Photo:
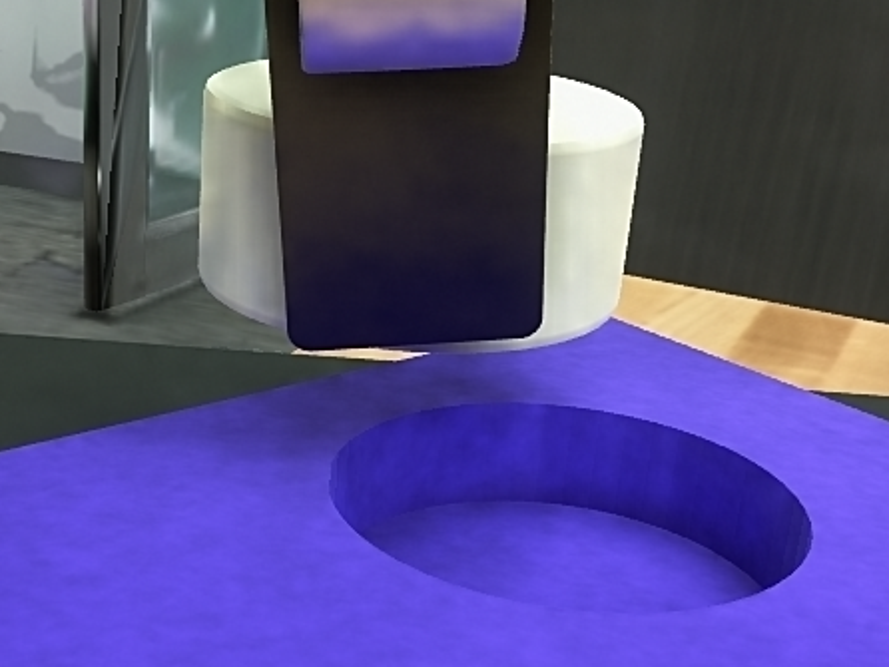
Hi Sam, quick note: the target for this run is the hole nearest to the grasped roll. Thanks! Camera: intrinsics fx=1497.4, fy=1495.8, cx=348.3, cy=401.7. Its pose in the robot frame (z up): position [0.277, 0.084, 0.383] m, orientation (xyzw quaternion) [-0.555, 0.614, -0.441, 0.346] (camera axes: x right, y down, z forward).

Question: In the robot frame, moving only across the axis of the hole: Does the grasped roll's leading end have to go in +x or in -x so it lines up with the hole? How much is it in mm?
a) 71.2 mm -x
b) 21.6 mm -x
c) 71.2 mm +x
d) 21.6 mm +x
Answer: b
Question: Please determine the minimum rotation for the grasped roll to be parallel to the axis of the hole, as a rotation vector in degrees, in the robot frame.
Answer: [0, 0, 0]
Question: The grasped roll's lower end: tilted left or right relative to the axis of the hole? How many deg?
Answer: 0°
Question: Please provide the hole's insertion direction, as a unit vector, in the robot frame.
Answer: [0.00, 0.00, -1.00]
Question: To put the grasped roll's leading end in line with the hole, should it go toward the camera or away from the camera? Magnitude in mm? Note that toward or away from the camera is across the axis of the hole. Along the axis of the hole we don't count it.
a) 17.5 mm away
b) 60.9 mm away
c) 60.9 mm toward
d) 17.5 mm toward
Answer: d
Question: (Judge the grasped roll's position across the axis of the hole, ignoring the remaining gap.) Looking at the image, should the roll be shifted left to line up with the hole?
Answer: No
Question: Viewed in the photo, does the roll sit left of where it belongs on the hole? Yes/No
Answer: Yes
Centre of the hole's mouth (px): [566, 492]
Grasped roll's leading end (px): [408, 283]
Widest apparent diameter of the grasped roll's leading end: 421 px
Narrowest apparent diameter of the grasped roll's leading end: 128 px
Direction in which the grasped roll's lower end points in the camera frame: [-0.07, 0.92, 0.38]
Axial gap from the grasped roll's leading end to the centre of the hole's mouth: 14.0 mm
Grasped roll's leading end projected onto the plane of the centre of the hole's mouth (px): [397, 407]
